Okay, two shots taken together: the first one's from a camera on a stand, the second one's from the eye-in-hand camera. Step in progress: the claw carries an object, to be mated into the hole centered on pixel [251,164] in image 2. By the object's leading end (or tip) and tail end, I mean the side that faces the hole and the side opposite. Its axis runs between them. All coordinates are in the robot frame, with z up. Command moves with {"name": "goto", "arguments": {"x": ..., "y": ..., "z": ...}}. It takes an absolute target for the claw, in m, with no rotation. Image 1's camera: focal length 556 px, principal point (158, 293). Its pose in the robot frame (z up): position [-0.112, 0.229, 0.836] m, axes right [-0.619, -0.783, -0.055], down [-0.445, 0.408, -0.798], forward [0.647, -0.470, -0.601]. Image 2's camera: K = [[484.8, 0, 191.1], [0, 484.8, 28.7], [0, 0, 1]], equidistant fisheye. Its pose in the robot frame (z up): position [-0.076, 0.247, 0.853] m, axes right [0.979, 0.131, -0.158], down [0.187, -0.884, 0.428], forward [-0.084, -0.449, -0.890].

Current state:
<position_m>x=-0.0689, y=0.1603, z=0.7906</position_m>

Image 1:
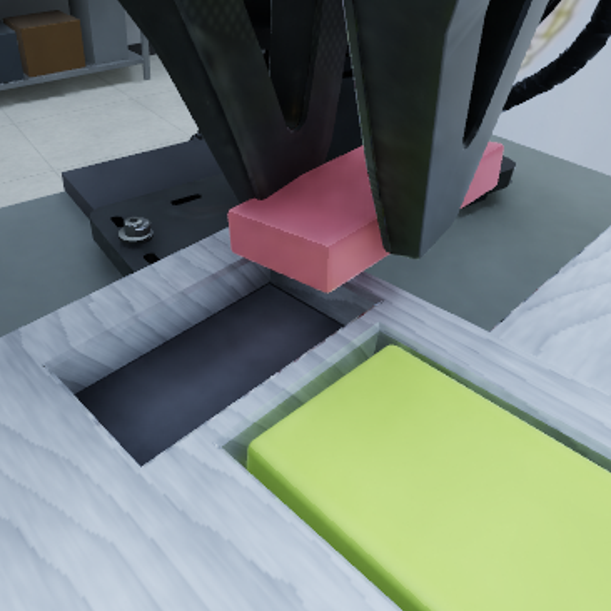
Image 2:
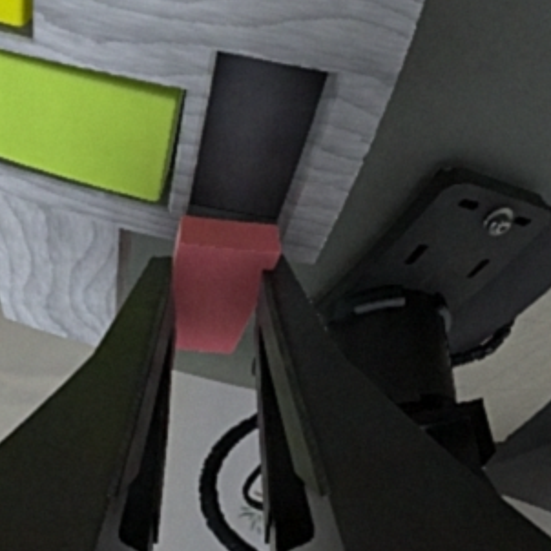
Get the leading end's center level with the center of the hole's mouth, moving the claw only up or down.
{"name": "goto", "arguments": {"x": -0.0689, "y": 0.1603, "z": 0.7831}}
